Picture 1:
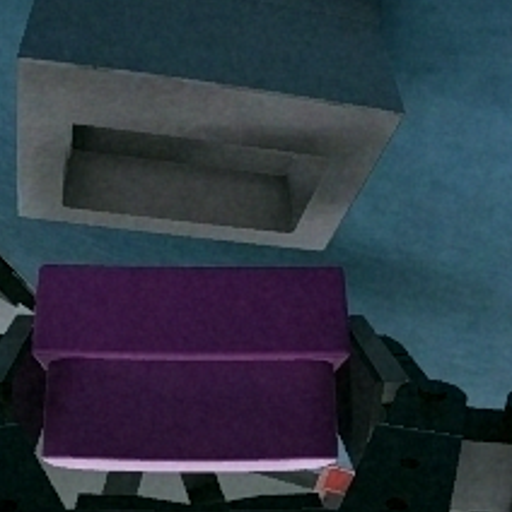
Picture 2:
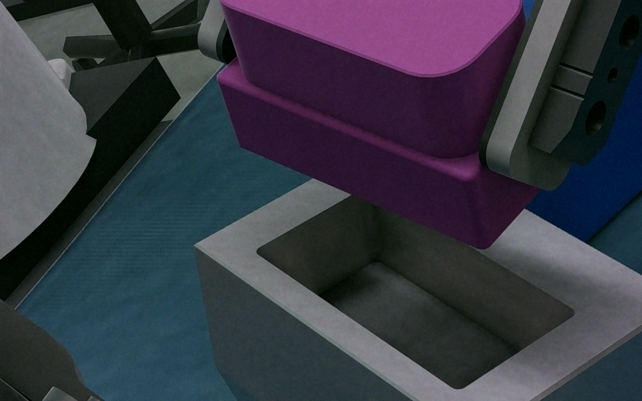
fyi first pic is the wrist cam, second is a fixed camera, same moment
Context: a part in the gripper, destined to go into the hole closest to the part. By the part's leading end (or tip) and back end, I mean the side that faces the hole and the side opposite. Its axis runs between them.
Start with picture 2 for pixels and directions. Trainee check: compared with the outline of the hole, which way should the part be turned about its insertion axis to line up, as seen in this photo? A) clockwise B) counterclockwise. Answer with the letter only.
A

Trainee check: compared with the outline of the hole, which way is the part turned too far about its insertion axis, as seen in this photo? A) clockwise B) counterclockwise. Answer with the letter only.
B

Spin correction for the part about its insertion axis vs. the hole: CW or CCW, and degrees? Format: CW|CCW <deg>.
CW 9.6

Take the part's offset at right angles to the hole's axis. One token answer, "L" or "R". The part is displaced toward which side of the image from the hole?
R

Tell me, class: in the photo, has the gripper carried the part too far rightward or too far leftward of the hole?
It has carried it too far rightward.

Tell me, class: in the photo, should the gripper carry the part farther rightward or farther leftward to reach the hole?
It should carry it farther leftward.

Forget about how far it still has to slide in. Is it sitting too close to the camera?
No

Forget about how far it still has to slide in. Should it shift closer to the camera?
Yes

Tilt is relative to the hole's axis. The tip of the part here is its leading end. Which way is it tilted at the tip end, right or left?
right

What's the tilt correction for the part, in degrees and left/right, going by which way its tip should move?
6.7° left

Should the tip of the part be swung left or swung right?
It should be swung left.

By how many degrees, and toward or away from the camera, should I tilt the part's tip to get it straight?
8.4 degrees, toward the camera.
